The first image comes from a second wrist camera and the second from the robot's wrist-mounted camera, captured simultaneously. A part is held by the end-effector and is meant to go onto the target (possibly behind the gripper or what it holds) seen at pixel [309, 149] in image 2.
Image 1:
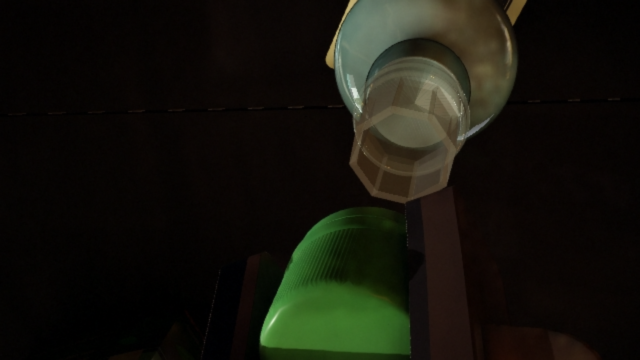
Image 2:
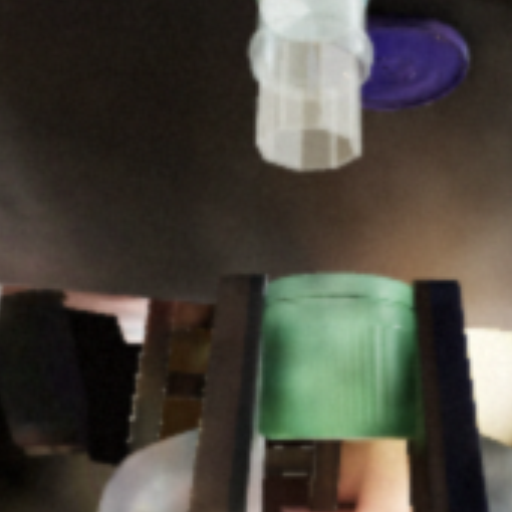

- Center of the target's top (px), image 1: (401, 156)
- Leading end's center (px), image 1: (371, 276)
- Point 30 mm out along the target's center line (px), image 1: (383, 231)
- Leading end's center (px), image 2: (337, 291)
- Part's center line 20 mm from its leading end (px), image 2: (336, 420)
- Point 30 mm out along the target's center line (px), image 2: (306, 303)
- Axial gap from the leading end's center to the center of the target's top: 29.5 mm
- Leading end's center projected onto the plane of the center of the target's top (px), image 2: (337, 133)
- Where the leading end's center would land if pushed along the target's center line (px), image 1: (391, 196)

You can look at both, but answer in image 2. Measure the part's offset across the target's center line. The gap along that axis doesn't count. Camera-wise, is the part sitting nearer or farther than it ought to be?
nearer

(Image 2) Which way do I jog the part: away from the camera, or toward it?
away

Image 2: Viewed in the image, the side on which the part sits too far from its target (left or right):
Right

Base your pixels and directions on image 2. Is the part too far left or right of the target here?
right

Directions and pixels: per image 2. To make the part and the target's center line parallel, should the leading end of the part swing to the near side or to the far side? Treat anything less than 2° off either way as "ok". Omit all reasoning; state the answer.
ok

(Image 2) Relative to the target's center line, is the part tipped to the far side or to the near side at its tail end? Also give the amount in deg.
Far side, 1°
